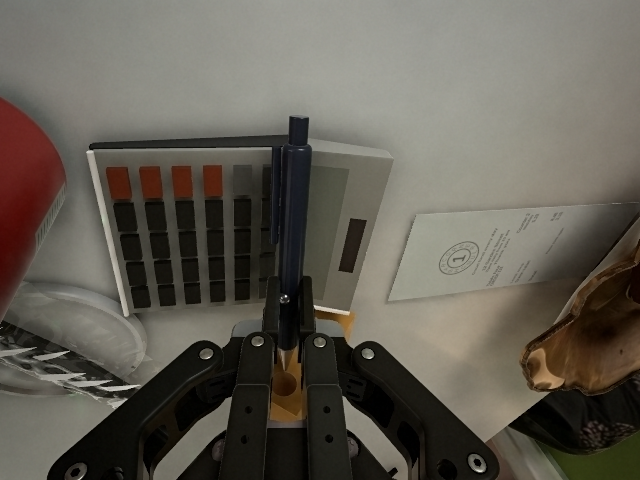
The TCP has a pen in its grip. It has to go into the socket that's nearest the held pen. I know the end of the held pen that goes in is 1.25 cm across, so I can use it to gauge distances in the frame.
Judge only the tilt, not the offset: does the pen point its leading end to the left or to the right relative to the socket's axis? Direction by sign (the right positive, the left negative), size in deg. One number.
+2
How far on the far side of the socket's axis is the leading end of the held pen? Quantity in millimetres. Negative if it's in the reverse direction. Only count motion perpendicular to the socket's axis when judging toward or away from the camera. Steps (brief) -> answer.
Leading end at (285, 369), socket at (283, 383)
Gap along the axis ≈ 1.0 mm
Pushed straight in, it lands at (285, 370)
Its miss has a component of 13.0 px further from the camera
Scale that way ≈ 1.64 px/mm
Offset = 13.0 / 1.64 = 7.9 mm
Answer: +7.9
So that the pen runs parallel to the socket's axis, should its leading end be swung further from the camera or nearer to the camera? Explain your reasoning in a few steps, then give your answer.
Leading end at (285, 369)
50 mm back along its center line: (289, 297)
If it were straight, that would be at (290, 311)
The difference has a component of 15.1 px further from the camera
At about 1.53 px/mm, that's 15.1 / 1.53 = 9.9 mm
Its back end leans asin(9.9 / 50) = 11° that way, so its leading end points nearer to the camera
Answer: Further
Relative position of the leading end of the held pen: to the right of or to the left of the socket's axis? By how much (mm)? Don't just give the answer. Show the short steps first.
Leading end at (285, 369), socket at (283, 383)
Gap along the axis ≈ 1.0 mm
Pushed straight in, it lands at (285, 370)
Its miss has a component of 0.0 px to the right
Scale that way ≈ 1.79 px/mm
Offset = 0.0 / 1.79 = 0.0 mm
Answer: 0.0 mm
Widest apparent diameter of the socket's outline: 26 px
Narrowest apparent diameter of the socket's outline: 24 px
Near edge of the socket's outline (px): (282, 396)
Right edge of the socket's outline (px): (296, 384)
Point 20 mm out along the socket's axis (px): (285, 363)
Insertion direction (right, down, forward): [-0.11, 0.78, 0.61]
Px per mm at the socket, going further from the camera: 1.7
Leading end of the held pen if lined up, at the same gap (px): (283, 382)
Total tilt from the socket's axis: 11°
